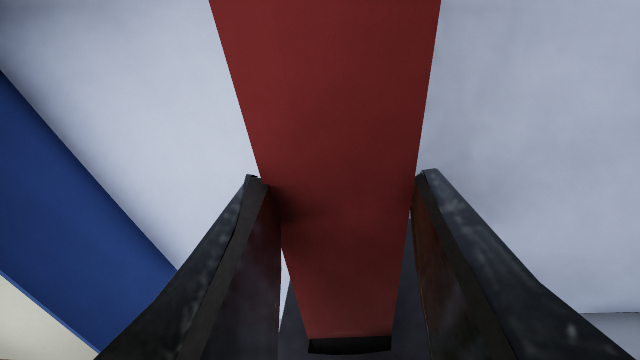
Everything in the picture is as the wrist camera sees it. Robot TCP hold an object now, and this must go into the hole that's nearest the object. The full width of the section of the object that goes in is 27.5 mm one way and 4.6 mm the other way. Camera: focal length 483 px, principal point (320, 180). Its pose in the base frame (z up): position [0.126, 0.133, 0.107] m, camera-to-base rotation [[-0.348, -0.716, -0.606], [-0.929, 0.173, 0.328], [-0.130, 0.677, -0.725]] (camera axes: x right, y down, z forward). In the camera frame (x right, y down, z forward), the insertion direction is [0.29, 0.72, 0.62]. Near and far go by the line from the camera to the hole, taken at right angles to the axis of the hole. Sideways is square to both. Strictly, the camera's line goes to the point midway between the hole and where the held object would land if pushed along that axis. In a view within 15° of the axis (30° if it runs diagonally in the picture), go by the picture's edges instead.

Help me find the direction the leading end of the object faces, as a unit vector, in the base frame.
[-0.94, 0.29, -0.19]
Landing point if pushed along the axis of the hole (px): (355, 344)
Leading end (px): (349, 331)
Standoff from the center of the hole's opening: 9 mm
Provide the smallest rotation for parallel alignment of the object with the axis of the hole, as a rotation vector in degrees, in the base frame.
[1, 11, 14]
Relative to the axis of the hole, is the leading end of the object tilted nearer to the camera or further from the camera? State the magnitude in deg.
17° further
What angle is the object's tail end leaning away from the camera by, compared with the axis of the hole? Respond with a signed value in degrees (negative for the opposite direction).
-17
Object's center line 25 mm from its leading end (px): (346, 302)
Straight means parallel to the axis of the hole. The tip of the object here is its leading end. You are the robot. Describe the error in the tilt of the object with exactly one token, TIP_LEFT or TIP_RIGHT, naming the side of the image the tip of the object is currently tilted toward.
TIP_LEFT
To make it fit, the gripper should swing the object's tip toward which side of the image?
Right
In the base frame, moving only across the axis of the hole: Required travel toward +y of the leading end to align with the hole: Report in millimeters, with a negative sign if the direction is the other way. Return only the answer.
2
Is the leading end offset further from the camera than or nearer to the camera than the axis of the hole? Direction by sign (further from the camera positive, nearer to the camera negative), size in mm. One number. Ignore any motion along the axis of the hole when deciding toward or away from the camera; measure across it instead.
-1
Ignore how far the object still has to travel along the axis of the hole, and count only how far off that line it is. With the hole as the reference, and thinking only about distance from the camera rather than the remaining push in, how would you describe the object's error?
Closer to the camera than the target
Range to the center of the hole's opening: 17.5 cm
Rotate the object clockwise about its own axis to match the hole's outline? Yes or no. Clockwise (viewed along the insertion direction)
Yes
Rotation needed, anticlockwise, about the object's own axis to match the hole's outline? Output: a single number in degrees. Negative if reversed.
-6
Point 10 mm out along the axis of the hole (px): (341, 330)
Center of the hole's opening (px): (348, 345)
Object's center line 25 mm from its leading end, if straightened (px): (327, 287)
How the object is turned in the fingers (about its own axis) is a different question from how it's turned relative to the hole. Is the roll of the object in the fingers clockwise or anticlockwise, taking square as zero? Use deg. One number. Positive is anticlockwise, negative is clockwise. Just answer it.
0
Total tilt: 18°
